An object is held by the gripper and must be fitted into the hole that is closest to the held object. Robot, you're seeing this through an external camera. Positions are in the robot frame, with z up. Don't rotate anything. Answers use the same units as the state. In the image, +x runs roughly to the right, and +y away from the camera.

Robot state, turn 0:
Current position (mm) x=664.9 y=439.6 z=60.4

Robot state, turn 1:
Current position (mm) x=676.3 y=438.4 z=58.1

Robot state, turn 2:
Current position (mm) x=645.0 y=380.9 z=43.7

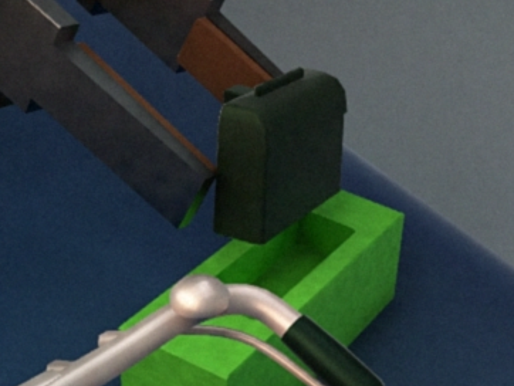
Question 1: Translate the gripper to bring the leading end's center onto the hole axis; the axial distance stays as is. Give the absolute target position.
x=646.0 y=376.7 z=43.7
